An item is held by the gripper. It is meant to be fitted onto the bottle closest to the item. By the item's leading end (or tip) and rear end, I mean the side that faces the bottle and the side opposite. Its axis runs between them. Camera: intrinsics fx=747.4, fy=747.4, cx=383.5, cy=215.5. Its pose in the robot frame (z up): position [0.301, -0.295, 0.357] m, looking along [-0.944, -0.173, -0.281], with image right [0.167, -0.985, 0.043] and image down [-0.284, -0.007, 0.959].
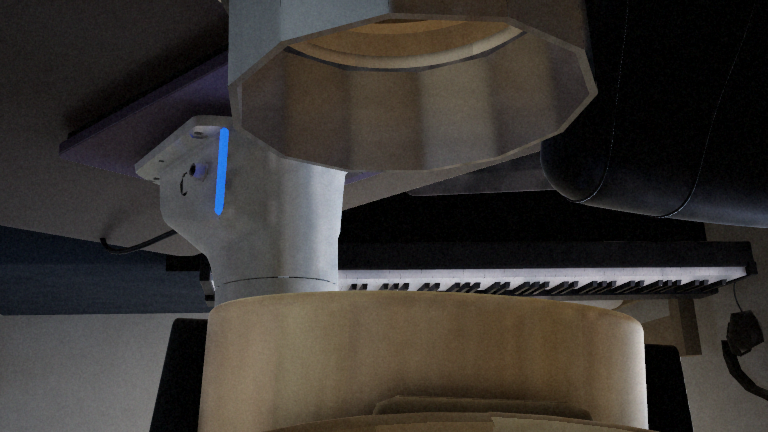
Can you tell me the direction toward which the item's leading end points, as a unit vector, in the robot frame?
[0.05, -0.07, -1.00]
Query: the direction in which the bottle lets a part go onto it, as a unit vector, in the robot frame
[0.00, 0.00, -1.00]
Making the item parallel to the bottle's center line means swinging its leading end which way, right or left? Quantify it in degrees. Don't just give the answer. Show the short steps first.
Leading end at (422, 321)
10 mm back along its center line: (420, 382)
If it were straight, that would be at (425, 382)
The difference has a component of 4.9 px left
At about 6.07 px/mm, that's 4.9 / 6.07 = 0.8 mm
Its rear end leans asin(0.8 / 10) = 5° that way, so its leading end points right
=> Left, 5°
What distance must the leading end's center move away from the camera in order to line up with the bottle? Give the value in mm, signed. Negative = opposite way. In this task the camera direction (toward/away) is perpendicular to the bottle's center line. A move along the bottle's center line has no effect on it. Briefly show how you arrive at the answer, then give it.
Leading end at (422, 321), bottle at (412, 110)
Gap along the axis ≈ 36.1 mm
Pushed straight on, it lands at (410, 123)
Its miss has a component of 13.1 px farther from the camera
Scale that way ≈ 2.27 px/mm
Offset = 13.1 / 2.27 = 5.8 mm
=> -5.8
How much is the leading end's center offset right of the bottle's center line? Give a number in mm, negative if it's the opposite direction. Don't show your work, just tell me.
-0.3
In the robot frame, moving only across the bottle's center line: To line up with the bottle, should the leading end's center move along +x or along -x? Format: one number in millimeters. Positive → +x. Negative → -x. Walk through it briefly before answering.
Move right ≈ 0.3 mm, along [0.23, -0.97, 0.00]
Move farther from the camera ≈ -5.8 mm, along [-0.97, -0.23, 0.00]
x: 0.3 × 0.23 + -5.8 × -0.97 = 5.7 mm
=> +5.7
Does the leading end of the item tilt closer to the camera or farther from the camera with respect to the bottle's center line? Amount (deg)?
Closer, 2°
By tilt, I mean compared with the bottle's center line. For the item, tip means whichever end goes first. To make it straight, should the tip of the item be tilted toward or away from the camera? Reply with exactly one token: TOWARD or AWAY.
AWAY
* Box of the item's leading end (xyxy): [208, 288, 642, 341]
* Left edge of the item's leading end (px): (217, 315)
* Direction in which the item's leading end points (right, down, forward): [0.04, -0.97, 0.25]
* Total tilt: 5°
